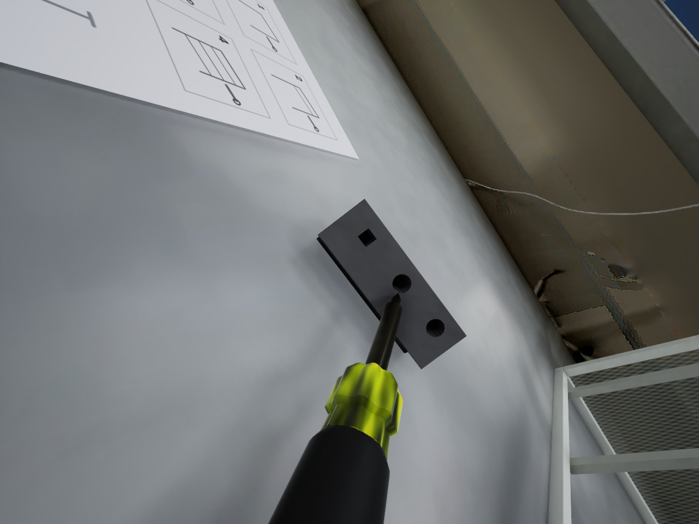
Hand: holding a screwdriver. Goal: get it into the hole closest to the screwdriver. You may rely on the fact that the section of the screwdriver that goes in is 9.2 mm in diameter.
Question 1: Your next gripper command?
Tilt the screwdriver's back end 19° to the right and 23° toward the top of the picture, pivoting on its leading end. Move the screwdriver 2 mm to the right and 5 mm toward the top of the picture. Then slide it straight in.
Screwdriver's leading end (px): (398, 292)
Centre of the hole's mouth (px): (401, 283)
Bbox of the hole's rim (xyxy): [392, 274, 411, 292]
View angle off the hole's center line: 15°
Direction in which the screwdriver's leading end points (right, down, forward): [0.30, -0.47, 0.83]
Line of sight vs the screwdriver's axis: 35°
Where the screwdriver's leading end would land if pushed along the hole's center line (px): (398, 292)
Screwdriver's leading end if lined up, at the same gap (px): (402, 283)
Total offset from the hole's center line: 5 mm
